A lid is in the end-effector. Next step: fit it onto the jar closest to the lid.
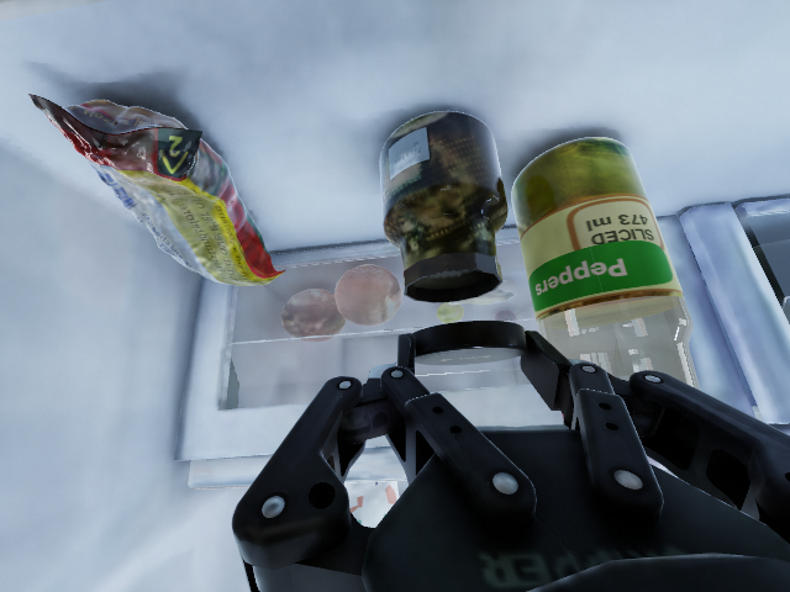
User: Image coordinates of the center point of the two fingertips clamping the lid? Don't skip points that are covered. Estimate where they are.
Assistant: (463, 347)
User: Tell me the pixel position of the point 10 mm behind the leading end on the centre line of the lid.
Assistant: (466, 354)
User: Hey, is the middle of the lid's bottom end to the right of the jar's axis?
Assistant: Yes
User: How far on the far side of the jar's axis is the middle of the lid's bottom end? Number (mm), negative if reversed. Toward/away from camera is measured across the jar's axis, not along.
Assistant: 4.0
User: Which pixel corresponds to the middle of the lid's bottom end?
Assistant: (463, 334)
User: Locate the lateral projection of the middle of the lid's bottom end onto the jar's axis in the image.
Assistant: (457, 334)
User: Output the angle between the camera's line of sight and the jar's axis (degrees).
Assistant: 71
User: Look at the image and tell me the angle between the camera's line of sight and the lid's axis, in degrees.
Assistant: 78
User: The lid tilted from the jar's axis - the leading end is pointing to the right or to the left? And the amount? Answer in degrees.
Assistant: 1° right
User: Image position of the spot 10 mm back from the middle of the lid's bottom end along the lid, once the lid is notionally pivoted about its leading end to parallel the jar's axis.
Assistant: (466, 354)
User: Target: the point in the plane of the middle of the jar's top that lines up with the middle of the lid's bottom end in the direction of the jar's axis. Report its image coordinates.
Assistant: (458, 290)
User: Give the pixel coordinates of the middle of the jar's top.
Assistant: (451, 288)
